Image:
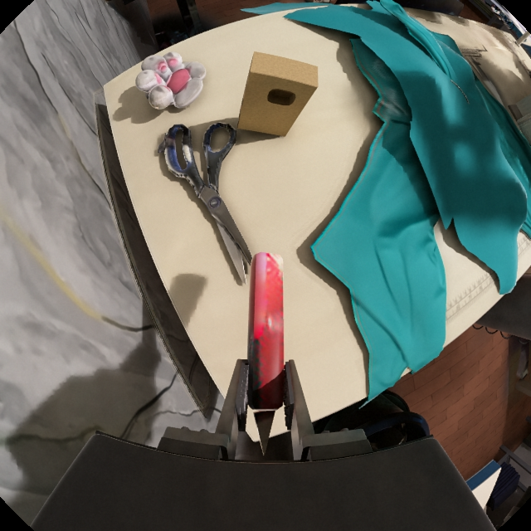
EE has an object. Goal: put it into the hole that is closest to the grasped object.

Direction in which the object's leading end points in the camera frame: [0.01, -0.90, 0.43]
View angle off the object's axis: 62.6°

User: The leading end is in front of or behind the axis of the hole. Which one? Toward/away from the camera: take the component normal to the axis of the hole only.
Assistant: Behind
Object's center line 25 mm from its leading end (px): [266, 289]

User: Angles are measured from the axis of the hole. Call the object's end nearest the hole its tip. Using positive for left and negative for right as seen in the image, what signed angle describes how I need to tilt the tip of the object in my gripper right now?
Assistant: -3.9°
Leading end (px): [266, 256]
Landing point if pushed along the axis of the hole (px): [280, 99]
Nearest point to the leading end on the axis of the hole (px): [267, 256]

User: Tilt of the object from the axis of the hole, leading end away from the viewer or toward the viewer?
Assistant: Away

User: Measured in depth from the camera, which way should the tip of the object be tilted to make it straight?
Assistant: Toward the camera
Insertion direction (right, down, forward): [0.09, -1.00, -0.01]
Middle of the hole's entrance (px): [281, 97]
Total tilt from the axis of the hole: 26.1°
